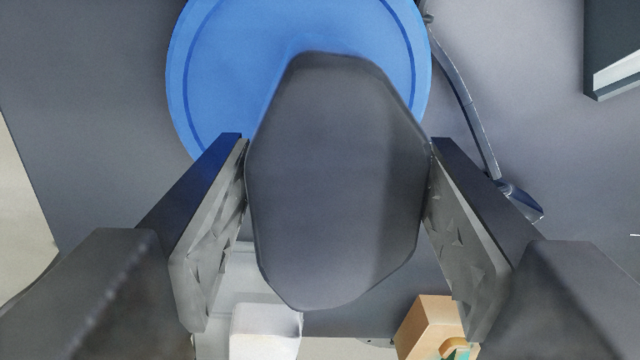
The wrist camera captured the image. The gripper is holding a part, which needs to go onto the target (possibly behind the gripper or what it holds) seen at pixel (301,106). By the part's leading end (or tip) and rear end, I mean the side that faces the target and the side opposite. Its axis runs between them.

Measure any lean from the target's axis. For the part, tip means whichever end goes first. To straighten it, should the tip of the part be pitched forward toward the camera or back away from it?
The tip should be pitched forward toward the camera.
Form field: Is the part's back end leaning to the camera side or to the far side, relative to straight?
The back end leans 10° to the camera side.
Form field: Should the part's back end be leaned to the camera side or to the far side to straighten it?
The back end should be leaned 10° to the far side.
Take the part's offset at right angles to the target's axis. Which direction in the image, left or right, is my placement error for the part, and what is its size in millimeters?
Right, 6.1 mm
